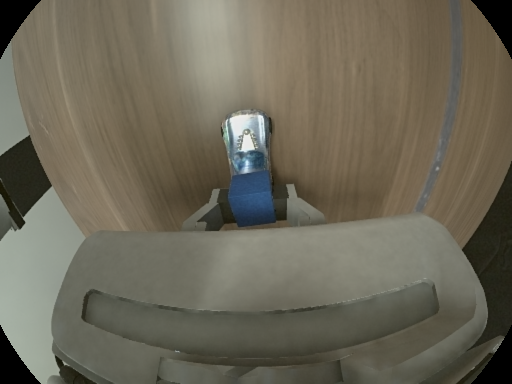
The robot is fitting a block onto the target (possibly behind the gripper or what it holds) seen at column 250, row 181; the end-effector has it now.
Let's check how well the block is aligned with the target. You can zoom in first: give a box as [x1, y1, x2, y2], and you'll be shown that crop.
[210, 150, 310, 250]
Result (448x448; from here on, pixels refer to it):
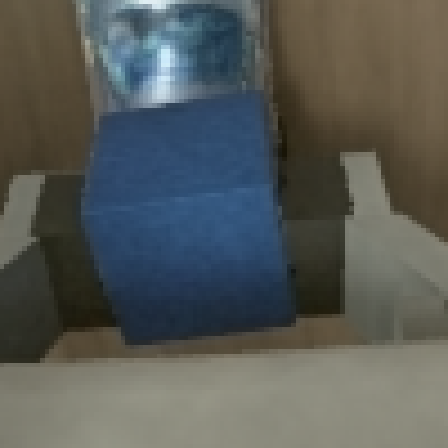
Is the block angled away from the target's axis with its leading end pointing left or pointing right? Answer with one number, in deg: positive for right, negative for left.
0
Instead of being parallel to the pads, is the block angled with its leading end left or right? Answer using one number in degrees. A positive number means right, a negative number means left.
0
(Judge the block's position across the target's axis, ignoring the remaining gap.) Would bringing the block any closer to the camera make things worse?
No
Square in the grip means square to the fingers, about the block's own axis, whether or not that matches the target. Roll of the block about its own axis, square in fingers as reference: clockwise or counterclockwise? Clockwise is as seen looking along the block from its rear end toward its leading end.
Counterclockwise
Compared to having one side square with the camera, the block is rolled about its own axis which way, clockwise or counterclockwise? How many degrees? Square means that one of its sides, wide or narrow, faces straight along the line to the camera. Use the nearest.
12° counterclockwise
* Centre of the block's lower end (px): (195, 167)
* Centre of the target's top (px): (182, 138)
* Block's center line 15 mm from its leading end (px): (194, 228)
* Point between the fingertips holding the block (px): (197, 195)
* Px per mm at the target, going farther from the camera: 5.4
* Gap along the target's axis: 2.0 mm
